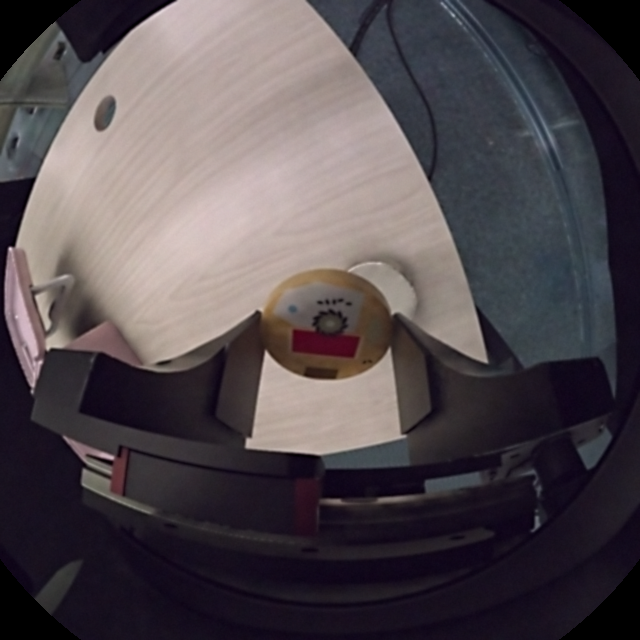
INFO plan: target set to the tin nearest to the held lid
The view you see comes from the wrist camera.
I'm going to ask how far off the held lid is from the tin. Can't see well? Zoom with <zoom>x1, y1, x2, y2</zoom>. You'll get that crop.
<zoom>220, 130, 500, 410</zoom>
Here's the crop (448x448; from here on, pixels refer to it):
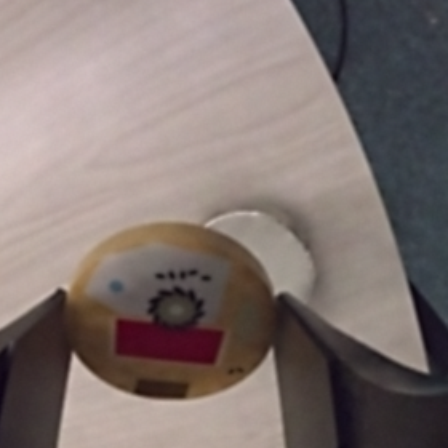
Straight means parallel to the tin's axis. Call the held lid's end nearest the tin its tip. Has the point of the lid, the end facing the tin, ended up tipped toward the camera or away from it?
Toward the camera
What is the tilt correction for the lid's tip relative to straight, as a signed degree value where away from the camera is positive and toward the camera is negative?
+12°
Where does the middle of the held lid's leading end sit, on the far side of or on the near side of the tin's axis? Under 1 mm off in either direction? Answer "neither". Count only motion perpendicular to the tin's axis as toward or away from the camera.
near side
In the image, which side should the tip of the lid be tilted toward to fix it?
Right
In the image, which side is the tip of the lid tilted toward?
Left
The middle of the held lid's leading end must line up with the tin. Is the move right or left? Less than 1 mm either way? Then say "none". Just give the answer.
right
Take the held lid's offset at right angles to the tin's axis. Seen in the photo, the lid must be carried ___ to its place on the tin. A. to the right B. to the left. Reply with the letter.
A
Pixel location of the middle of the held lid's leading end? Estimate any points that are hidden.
(170,314)
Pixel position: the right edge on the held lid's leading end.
(271,325)
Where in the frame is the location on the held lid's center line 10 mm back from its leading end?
(170,334)
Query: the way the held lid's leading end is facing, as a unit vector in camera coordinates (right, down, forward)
[0.04, -0.62, 0.78]
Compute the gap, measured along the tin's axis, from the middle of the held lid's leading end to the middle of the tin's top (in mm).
70
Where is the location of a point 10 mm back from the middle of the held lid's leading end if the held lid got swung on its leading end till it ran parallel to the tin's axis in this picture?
(165,328)
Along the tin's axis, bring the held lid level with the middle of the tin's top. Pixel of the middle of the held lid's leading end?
(197,251)
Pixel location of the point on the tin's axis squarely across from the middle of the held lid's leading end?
(241,352)
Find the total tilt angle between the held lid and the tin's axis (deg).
17
